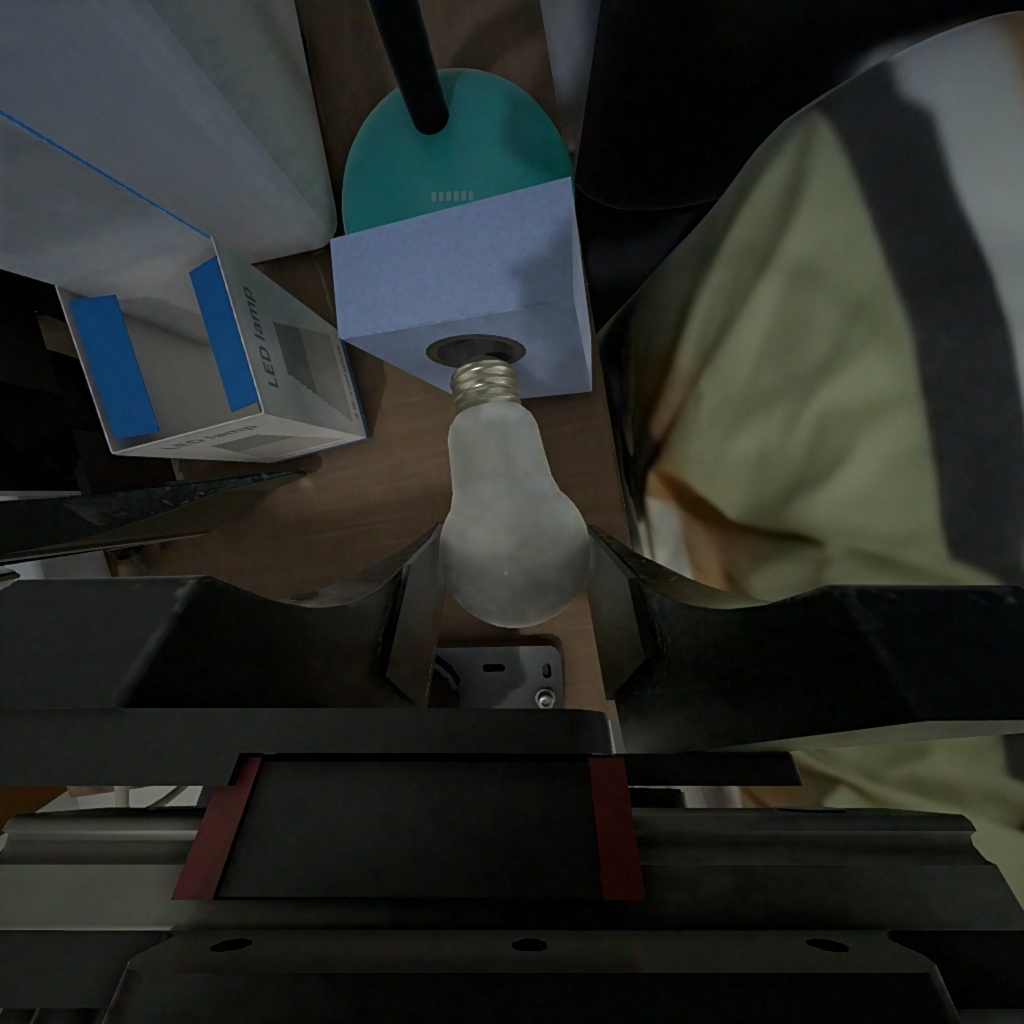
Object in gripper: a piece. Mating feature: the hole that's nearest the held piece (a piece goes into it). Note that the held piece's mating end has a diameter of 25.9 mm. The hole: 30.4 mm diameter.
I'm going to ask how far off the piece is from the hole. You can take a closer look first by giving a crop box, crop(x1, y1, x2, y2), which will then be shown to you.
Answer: crop(260, 310, 620, 670)
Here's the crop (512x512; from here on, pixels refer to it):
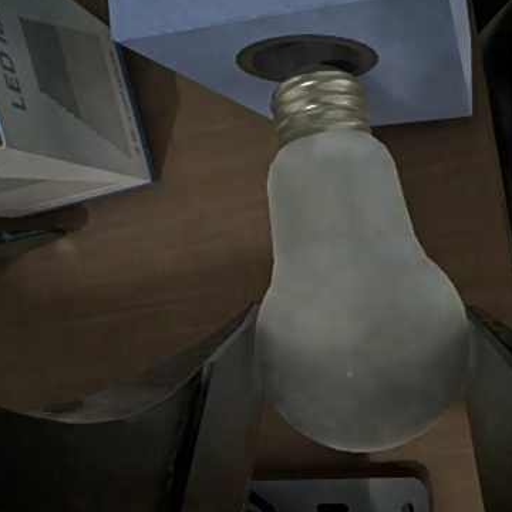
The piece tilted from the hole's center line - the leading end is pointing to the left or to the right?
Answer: Left
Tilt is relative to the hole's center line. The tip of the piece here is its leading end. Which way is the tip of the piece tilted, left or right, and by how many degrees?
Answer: Left, 8 degrees
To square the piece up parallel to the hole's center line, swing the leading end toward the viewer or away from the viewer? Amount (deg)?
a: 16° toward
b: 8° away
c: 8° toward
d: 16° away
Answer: c
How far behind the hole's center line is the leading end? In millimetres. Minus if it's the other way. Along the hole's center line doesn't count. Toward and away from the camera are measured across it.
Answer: 1.6
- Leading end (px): [311, 71]
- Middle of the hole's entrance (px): [308, 62]
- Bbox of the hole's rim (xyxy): [250, 40, 364, 80]
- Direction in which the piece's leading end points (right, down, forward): [-0.18, -0.98, 0.02]
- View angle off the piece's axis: 65°
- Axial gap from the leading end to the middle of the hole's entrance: 1.8 mm
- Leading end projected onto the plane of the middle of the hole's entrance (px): [311, 64]
